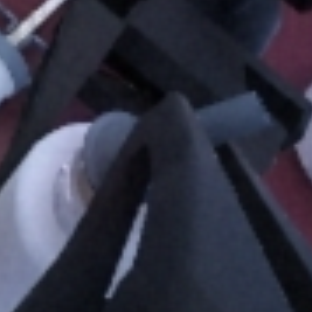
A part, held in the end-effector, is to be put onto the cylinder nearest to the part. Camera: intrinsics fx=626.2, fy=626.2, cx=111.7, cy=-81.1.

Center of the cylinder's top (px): (113, 184)
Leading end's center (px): (121, 159)
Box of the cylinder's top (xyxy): [66, 135, 159, 239]
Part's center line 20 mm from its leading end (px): (173, 140)
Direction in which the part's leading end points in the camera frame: [-0.56, 0.47, 0.68]
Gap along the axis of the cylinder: 10 mm
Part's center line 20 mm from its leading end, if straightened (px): (154, 130)
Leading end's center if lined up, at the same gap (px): (127, 173)

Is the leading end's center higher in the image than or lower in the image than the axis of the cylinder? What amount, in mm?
3 mm higher

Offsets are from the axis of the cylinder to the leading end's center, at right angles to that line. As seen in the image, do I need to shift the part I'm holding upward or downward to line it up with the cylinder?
downward

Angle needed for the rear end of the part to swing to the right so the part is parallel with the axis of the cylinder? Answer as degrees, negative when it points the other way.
-13.8

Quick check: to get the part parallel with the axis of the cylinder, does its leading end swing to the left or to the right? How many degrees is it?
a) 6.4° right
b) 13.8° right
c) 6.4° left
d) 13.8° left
b

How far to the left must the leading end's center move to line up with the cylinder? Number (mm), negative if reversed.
-2

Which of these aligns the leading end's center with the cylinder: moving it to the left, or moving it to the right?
Right

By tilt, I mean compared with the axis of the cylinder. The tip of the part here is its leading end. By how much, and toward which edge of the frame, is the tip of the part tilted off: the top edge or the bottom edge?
3.8° toward the top edge
